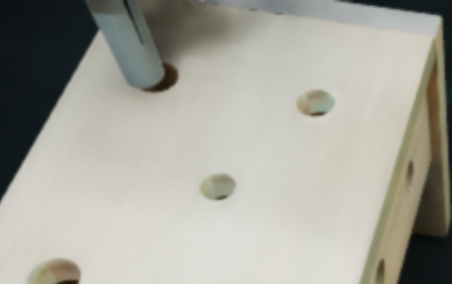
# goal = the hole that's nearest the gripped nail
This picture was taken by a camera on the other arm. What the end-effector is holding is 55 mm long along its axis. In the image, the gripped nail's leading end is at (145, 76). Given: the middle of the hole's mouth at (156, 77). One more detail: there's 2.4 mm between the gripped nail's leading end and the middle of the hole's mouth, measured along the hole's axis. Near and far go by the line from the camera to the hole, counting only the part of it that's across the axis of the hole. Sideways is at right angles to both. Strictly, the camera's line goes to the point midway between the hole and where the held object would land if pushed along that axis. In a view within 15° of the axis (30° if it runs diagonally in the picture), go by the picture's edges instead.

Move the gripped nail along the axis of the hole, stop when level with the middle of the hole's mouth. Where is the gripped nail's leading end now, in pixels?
(147, 81)

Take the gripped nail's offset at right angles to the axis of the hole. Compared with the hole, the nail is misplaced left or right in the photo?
Left

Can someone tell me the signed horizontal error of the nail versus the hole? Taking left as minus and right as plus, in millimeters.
-3.5 mm

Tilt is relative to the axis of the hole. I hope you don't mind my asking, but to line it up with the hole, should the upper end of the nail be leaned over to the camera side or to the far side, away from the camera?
Camera side

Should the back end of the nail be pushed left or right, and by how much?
Right, 2°

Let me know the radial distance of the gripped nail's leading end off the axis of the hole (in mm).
3.6 mm
